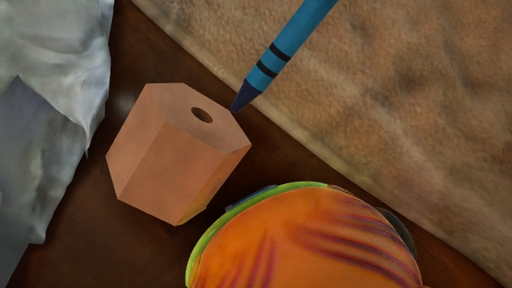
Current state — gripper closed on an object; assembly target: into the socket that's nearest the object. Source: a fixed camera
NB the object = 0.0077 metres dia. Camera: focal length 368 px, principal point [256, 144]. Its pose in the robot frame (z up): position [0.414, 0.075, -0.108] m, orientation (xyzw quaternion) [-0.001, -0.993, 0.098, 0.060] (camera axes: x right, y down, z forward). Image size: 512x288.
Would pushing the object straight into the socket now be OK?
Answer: No. Swing the object's tail end 3° to the left and 4° away from the viewer, pivoting on its leading end. Shift the object 8 mm to the left and 4 mm away from the viewer. Then push it straight in.
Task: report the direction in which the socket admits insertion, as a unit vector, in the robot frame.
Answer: [0.50, 0.65, -0.57]
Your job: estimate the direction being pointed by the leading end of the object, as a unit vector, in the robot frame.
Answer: [0.54, 0.58, -0.61]
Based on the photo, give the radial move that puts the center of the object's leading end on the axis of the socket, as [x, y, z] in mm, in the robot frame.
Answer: [6.0, -6.4, -1.9]
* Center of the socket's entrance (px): [202, 115]
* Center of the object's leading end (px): [233, 111]
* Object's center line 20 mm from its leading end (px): [269, 65]
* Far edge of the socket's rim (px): [205, 111]
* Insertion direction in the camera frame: [-0.56, 0.74, 0.37]
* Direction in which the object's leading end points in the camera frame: [-0.60, 0.68, 0.42]
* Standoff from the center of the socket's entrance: 9 mm
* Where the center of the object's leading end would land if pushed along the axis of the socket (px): [219, 131]
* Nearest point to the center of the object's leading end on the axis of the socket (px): [215, 94]
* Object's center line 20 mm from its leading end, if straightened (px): [267, 62]
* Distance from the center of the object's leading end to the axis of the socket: 9 mm
